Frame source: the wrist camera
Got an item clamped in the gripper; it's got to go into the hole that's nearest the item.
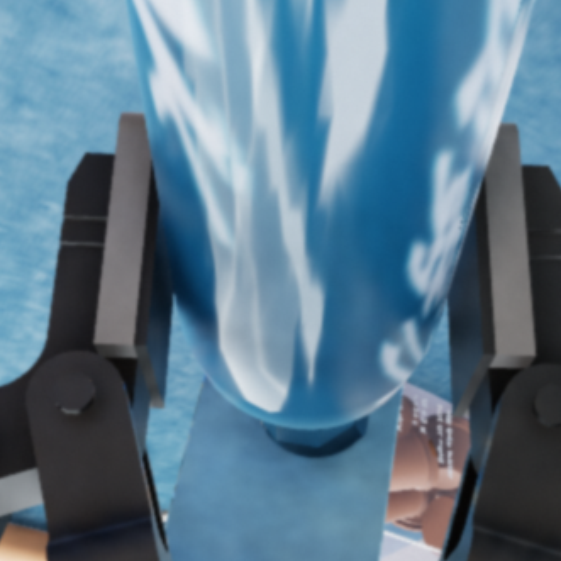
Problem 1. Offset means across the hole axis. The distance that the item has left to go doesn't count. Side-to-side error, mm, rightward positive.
-2 mm

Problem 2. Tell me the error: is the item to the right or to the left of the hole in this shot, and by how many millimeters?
To the left, 2 millimeters

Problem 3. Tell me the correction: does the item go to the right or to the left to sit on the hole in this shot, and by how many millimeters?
To the right, 2 millimeters

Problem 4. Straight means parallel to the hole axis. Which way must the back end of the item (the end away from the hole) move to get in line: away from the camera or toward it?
Away from the camera

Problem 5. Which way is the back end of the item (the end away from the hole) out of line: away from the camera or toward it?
Toward it

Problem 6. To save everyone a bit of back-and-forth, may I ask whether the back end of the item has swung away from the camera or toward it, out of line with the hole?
Toward
